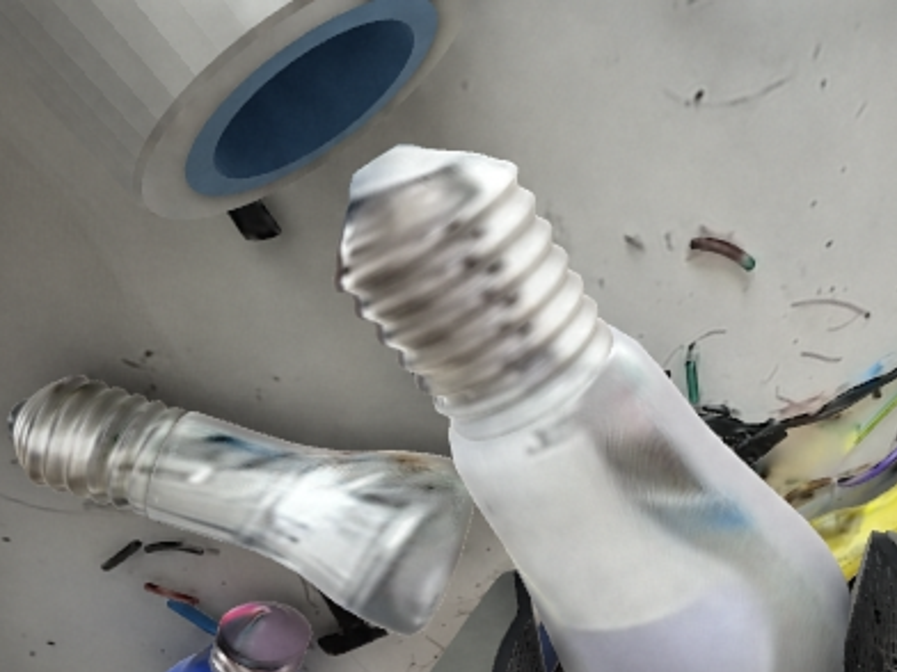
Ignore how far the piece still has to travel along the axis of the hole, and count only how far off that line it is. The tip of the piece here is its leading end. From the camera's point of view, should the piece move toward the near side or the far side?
Toward the far side.
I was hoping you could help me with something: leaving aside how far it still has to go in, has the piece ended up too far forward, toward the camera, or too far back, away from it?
forward
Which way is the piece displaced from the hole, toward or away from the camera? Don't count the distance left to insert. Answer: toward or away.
toward
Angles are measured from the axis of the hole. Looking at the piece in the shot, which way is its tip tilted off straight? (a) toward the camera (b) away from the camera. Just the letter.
a
